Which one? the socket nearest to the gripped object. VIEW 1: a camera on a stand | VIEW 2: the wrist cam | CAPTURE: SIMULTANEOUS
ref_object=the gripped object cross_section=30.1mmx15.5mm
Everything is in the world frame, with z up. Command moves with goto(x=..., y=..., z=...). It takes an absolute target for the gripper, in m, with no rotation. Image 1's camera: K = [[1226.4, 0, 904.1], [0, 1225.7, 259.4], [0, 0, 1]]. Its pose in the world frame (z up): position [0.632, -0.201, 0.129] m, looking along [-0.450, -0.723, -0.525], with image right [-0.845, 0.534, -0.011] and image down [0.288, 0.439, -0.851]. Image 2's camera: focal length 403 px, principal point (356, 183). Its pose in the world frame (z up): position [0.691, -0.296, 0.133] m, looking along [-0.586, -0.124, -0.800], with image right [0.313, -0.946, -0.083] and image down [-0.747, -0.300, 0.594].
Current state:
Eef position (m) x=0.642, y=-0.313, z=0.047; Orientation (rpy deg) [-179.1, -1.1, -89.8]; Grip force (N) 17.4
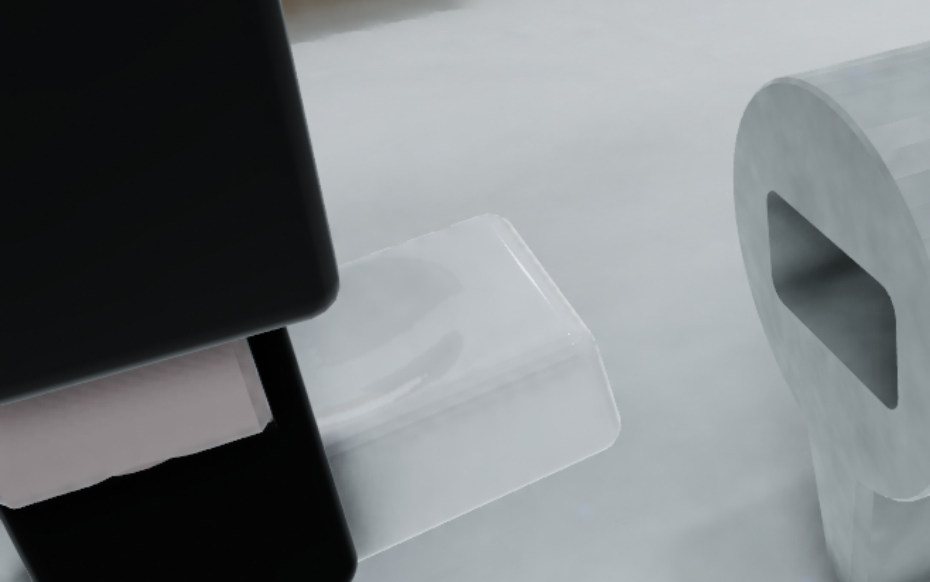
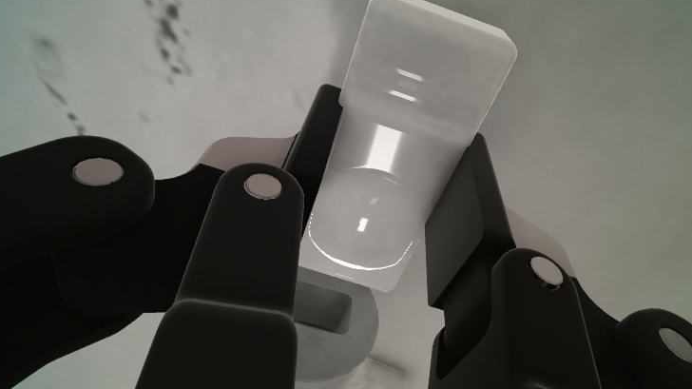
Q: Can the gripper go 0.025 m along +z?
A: goto(x=0.642, y=-0.313, z=0.072)
